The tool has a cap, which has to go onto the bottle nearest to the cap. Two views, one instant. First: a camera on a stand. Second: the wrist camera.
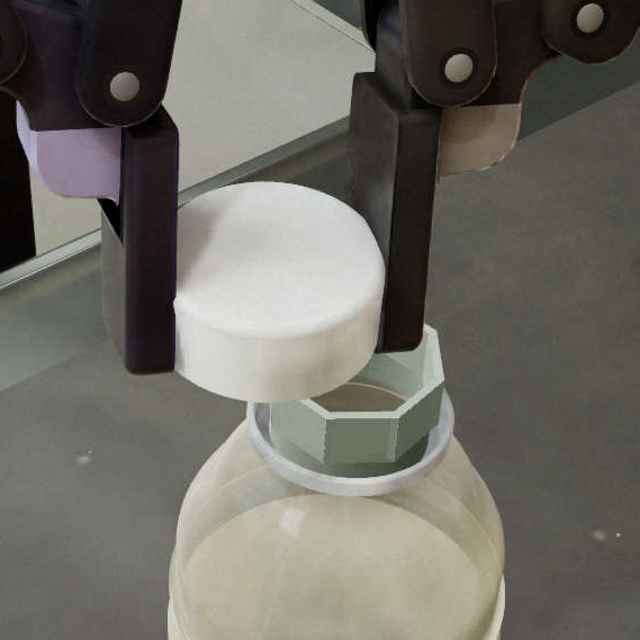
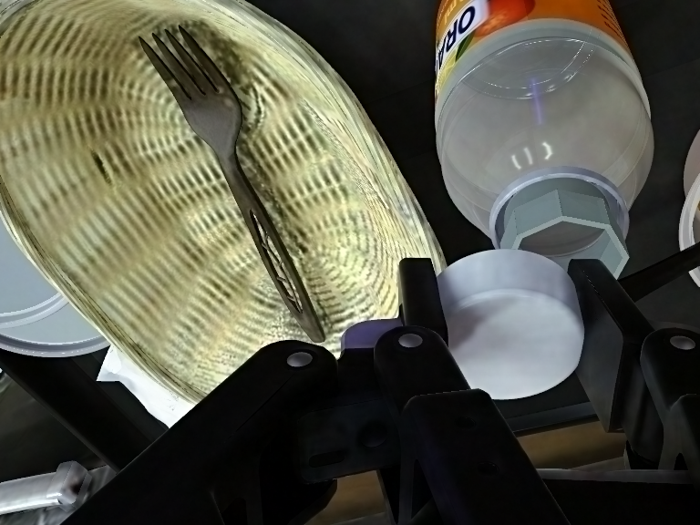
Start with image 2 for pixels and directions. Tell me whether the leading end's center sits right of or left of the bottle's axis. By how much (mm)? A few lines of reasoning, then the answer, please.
Leading end at [499, 306], bottle at [565, 264]
Gap along the axis ≈ 12.4 mm
Pushed straight on, it lands at [495, 269]
Its miss has a component of 69.5 px left
Scale that way ≈ 4.34 px/mm
Offset = 69.5 / 4.34 = 16.0 mm
Answer: Left, 16.0 mm
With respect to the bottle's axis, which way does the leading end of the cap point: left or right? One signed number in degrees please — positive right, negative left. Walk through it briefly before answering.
Leading end at [499, 306]
10 mm back along its center line: [503, 338]
If it were straight, that would be at [503, 338]
The difference has a component of 0.4 px right
At about 4.71 px/mm, that's 0.4 / 4.71 = 0.1 mm
Its back end leans asin(0.1 / 10) = 1° that way, so its leading end points left
Answer: -1
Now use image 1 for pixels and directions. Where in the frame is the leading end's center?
[265, 322]
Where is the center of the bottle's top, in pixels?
[356, 355]
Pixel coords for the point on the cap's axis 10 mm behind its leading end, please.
[268, 272]
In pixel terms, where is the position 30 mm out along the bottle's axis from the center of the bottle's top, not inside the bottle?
[372, 207]
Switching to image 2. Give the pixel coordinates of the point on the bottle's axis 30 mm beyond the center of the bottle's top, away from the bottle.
[585, 360]
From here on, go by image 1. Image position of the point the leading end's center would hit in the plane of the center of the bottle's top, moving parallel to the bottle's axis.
[262, 380]
